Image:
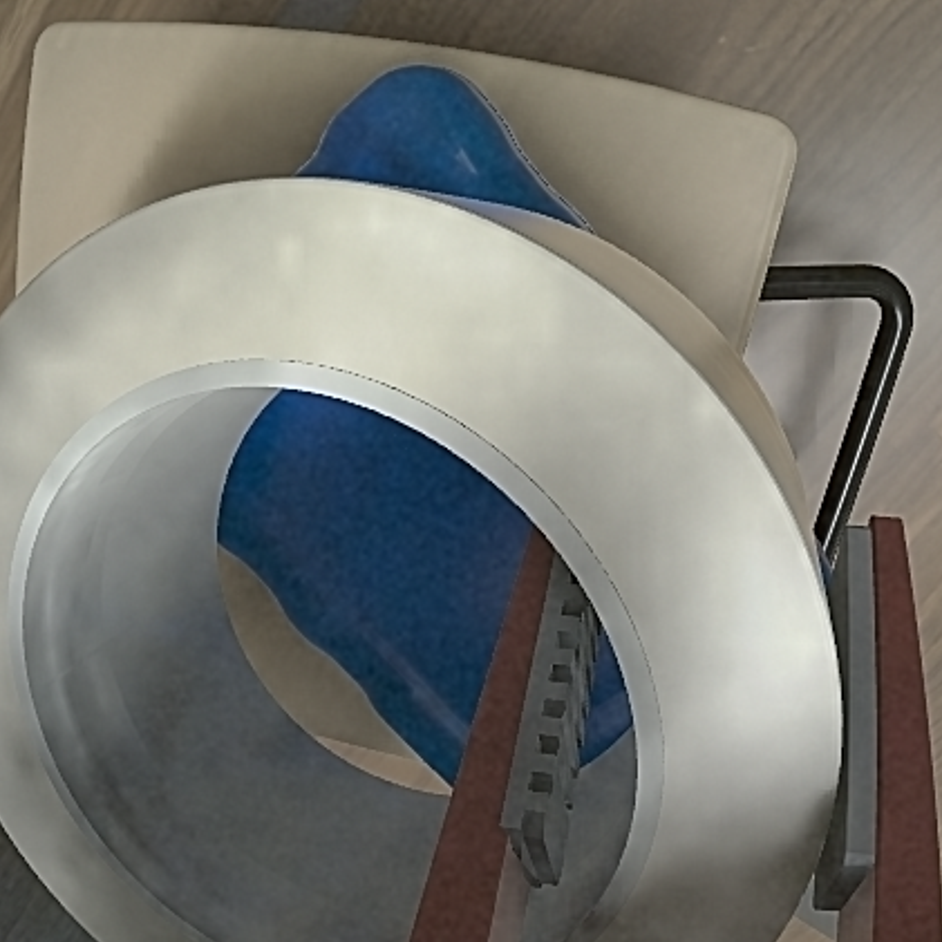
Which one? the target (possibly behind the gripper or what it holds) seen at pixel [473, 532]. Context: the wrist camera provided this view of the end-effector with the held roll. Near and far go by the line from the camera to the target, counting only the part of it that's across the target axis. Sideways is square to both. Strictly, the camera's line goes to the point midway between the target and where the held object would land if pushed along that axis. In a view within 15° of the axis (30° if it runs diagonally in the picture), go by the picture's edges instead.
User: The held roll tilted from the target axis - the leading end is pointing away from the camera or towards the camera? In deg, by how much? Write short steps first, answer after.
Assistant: If it were straight, the held roll would be seen about 31° from end-on
It's seen about 28° from end-on
Its tail end leans 31 - 28 = 3° towards the camera, so its leading end points away from the camera
Final answer: 3 degrees away
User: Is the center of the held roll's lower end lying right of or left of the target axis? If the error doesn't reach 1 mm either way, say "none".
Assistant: left
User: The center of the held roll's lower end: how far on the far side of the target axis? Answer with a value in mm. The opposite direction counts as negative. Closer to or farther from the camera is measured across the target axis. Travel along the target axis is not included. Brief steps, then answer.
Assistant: Leading end at [432, 592], target at [473, 532]
Gap along the axis ≈ 14.3 mm
Pushed straight on, it lands at [451, 553]
Its miss has a component of 29.0 px away from the camera
Scale that way ≈ 5.33 px/mm
Offset = 29.0 / 5.33 = 5.4 mm
Final answer: 5.4
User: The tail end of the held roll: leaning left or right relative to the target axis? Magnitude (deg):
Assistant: 8 degrees left
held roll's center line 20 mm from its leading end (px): [386, 644]
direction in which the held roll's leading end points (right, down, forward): [0.18, -0.35, 0.92]
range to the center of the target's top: 15.5 cm
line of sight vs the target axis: 26 degrees
